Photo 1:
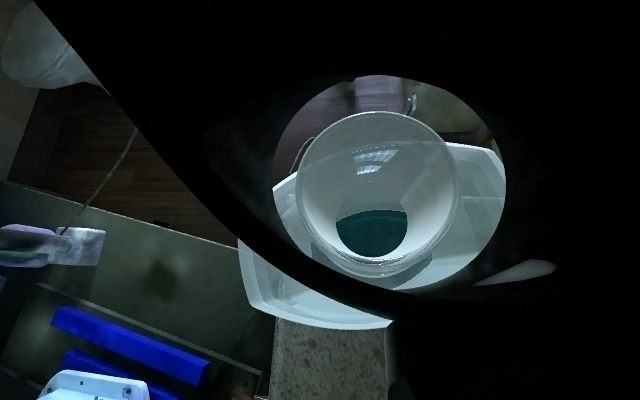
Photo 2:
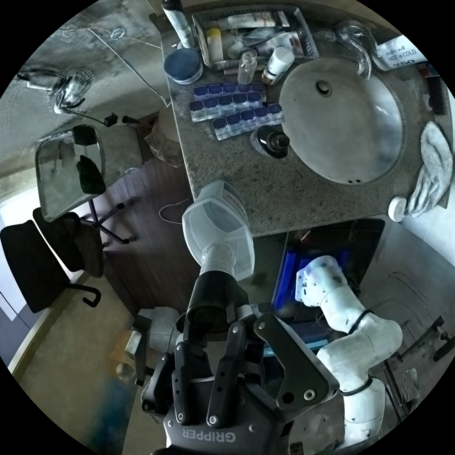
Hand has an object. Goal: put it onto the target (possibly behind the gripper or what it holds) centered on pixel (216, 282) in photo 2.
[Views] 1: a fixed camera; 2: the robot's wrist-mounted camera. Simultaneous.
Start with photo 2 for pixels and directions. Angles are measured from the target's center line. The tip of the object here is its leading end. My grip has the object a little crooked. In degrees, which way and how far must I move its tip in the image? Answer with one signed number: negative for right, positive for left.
2°
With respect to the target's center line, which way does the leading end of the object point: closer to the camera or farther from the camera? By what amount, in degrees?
4 degrees farther
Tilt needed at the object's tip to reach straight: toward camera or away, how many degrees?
Toward, 4°
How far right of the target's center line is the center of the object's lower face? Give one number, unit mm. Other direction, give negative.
0.5
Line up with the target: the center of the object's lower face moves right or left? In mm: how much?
0.5 mm left
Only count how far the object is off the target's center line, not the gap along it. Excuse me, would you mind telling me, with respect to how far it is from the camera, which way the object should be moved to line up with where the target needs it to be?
Farther from the camera
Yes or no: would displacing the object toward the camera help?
No
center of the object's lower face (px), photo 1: [382, 171]
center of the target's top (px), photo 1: [373, 182]
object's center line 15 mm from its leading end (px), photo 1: [398, 125]
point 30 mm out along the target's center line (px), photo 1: [378, 90]
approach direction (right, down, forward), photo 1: [0.17, 0.25, 0.95]
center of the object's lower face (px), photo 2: [216, 287]
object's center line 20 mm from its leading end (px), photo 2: [214, 302]
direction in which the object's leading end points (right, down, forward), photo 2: [0.04, -0.37, 0.93]
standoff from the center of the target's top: 9.3 mm
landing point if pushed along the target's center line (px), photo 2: [217, 281]
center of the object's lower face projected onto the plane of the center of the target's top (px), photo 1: [380, 186]
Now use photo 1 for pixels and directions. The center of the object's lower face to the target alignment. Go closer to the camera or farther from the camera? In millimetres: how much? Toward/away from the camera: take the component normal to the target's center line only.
0.8 mm farther
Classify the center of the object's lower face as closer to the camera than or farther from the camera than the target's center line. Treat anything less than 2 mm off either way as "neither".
neither
